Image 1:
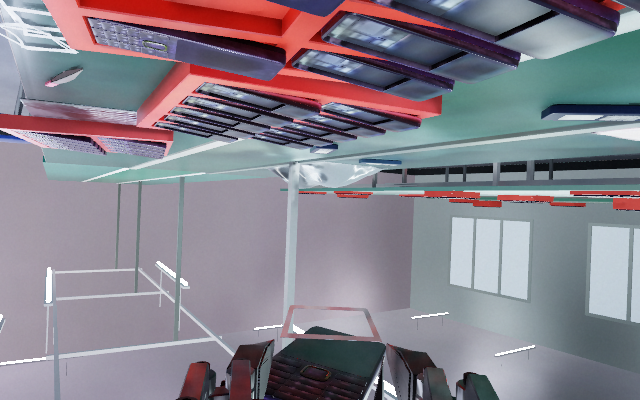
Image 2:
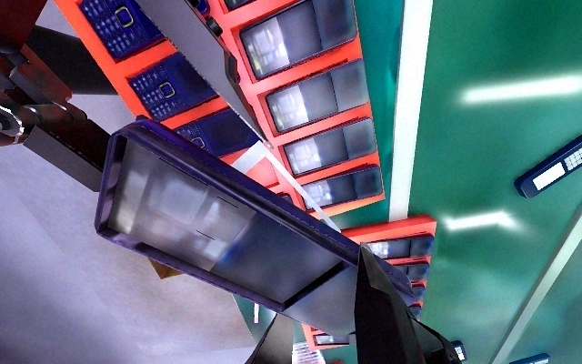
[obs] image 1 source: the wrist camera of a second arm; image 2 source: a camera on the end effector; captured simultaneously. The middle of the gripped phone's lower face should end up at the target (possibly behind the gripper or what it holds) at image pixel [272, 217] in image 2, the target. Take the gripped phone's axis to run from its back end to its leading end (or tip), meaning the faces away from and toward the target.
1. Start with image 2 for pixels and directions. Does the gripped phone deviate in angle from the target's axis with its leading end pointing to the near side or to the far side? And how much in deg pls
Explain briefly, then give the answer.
If it were straight, the gripped phone would be seen about 44° from end-on
It's seen about 50° from end-on
Its back end leans 50 - 44 = 6° to the far side, so its leading end points to the near side
So: 6 deg to the near side
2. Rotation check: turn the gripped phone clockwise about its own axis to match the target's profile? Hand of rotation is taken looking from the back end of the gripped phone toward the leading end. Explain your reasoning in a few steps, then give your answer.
Across its leading end, its midline runs from (125,169) to (368,297)
Matched to the target, that would run from (141,137) to (343,307)
So it's rolled about 15° counterclockwise
So: Yes
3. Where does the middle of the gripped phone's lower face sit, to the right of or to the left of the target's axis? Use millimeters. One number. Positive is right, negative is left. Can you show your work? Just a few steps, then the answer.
Leading end at (269,245), target at (272,217)
Gap along the axis ≈ 21.1 mm
Pushed straight on, it lands at (271,217)
Its miss has a component of 0.3 px left
Scale that way ≈ 1.78 px/mm
Offset = 0.3 / 1.78 = 0.2 mm
So: -0.2
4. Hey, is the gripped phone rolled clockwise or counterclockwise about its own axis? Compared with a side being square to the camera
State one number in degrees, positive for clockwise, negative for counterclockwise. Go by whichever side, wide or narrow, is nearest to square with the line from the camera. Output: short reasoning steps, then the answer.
Across its leading end, its midline runs from (125,169) to (368,297)
Square to the camera, that would run from (128,218) to (402,270)
So it's rolled about 24° clockwise
So: 24
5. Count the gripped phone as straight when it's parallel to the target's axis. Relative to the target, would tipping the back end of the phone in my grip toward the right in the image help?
Yes
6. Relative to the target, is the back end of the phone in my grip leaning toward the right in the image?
No
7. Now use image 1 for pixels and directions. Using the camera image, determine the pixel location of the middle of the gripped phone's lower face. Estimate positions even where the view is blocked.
(327,358)
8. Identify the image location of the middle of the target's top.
(329,320)
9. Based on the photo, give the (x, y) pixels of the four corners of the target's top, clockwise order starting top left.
(289,304), (367,307), (382,342), (279,338)
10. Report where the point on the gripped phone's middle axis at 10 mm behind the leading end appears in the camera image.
(324,376)
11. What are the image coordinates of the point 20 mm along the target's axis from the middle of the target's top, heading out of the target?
(328,356)
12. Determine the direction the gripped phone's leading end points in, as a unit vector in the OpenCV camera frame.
[0.18, -0.98, 0.00]
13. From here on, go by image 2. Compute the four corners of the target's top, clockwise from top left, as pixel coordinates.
(190,200), (259,139), (343,232), (281,272)
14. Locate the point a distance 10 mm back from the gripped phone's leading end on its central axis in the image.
(265,264)
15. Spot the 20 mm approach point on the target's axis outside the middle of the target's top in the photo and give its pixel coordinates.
(270,243)
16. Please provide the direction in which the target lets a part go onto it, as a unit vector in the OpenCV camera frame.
[-0.05, -0.41, 0.91]
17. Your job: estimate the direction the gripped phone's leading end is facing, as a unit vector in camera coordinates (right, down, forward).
[0.06, -0.50, 0.87]
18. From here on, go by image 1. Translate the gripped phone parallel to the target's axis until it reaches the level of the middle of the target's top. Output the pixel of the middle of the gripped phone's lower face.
(329,320)
